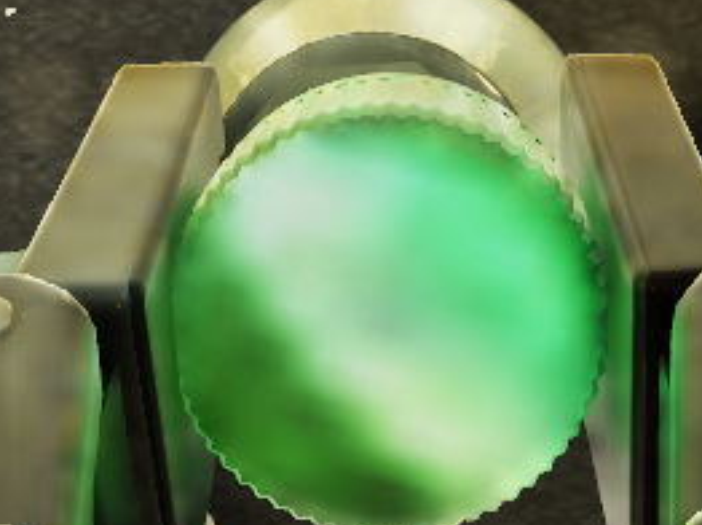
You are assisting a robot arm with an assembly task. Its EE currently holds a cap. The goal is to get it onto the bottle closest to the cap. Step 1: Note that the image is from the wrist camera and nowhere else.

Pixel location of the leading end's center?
(393, 267)
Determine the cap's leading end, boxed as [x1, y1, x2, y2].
[196, 72, 588, 455]
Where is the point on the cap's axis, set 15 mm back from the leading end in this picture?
(387, 326)
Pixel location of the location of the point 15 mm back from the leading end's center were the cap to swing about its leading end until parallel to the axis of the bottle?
(389, 288)
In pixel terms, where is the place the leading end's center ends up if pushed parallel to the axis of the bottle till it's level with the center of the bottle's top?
(394, 263)
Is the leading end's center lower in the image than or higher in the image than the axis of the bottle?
Lower
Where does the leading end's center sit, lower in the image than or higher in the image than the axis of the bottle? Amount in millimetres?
Lower, 4 mm
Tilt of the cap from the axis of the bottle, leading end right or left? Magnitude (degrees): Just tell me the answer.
0 deg
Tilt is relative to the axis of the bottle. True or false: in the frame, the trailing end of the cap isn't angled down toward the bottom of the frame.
False
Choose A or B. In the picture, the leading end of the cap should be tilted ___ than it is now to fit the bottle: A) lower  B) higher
A
